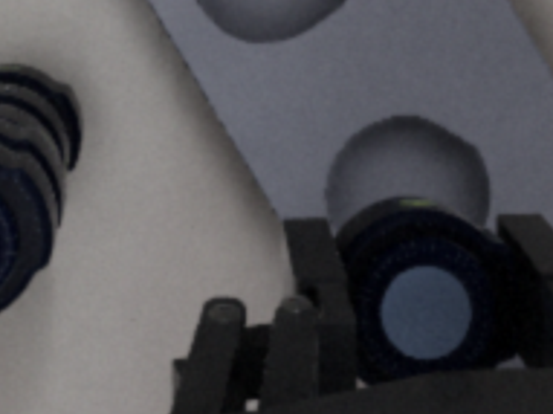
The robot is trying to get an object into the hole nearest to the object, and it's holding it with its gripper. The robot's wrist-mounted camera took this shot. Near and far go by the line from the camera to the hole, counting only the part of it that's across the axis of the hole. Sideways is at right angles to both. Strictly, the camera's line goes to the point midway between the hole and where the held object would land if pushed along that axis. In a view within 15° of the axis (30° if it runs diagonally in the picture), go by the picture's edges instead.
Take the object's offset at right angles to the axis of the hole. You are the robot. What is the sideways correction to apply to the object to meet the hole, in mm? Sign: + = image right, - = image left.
+7.2 mm

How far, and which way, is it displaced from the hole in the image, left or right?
7.2 mm left

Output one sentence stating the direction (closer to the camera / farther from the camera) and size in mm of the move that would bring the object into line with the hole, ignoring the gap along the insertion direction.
Move it 11.7 mm farther from the camera.

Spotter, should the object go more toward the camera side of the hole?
No

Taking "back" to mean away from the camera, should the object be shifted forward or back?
back
